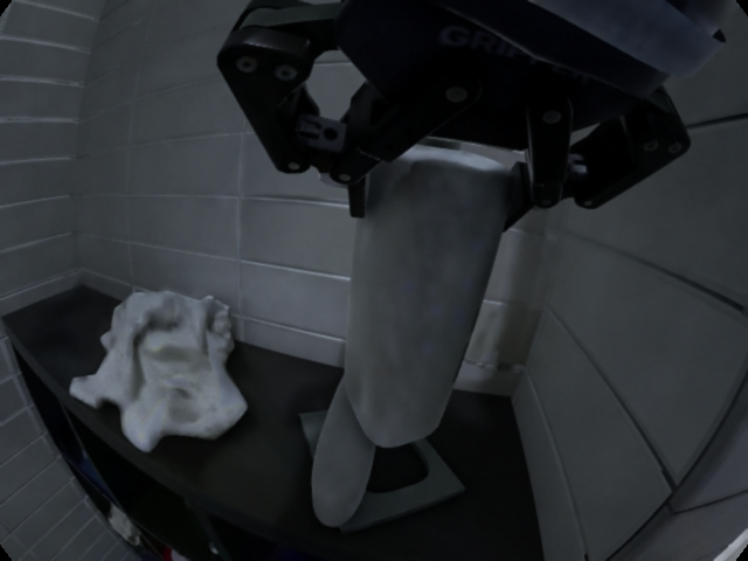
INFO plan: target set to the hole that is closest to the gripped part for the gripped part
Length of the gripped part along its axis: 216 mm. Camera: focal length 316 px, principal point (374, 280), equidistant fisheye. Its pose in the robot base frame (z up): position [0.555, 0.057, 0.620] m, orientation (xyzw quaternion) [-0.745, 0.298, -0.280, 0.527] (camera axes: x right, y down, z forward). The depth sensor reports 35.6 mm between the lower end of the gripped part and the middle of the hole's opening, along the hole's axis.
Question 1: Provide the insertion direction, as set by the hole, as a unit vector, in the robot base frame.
[0.00, 0.00, -1.00]
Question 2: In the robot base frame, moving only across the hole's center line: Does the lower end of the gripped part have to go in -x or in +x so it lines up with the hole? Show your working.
Move right ≈ -0.6 mm, along [0.56, -0.83, 0.00]
Move away from the camera ≈ -16.4 mm, along [0.83, 0.56, 0.00]
x: -0.6 × 0.56 + -16.4 × 0.83 = -13.9 mm
=> -x
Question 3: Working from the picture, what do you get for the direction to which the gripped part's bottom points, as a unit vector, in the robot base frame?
[0.15, 0.12, -0.98]
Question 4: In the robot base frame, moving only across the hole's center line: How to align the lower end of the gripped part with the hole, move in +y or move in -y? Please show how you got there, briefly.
Move right ≈ -0.6 mm, along [0.56, -0.83, 0.00]
Move away from the camera ≈ -16.4 mm, along [0.83, 0.56, 0.00]
y: -0.6 × -0.83 + -16.4 × 0.56 = -8.7 mm
=> -y
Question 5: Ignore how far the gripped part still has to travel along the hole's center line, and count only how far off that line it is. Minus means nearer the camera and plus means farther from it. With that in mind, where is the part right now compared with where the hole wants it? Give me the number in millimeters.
+16.4 mm
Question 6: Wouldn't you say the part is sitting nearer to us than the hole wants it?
No
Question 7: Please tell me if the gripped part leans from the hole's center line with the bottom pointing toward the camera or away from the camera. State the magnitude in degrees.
11° away
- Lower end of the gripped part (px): (388, 405)
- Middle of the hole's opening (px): (380, 449)
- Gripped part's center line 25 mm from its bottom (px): (392, 383)
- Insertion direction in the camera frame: [-0.10, 0.95, 0.29]
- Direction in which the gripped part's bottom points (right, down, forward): [-0.09, 0.88, 0.46]
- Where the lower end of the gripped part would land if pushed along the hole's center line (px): (383, 436)
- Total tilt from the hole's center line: 11°
